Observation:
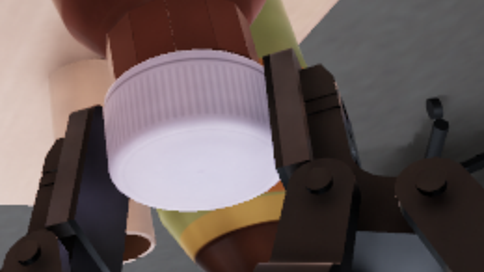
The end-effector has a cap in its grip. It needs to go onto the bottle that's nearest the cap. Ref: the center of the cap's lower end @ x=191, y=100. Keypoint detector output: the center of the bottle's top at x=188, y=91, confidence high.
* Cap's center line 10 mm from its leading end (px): x=195, y=137
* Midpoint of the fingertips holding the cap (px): x=193, y=123
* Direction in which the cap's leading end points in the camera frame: [-0.06, -0.75, 0.65]
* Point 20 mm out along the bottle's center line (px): x=205, y=167
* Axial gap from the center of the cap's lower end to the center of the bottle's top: 2.5 mm
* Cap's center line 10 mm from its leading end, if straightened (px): x=199, y=138
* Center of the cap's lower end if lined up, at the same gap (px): x=190, y=100
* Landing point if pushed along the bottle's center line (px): x=189, y=91
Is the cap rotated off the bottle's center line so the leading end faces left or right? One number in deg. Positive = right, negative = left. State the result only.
6
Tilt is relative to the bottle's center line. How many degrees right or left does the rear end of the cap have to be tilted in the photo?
6° right.
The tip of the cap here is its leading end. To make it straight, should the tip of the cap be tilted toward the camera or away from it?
The tip should be tilted 5° toward the camera.
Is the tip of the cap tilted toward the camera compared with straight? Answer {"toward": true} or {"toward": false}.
{"toward": false}
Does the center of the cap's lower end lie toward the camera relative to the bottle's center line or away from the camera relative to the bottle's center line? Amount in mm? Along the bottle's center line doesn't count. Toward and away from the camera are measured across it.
Away, 0.2 mm
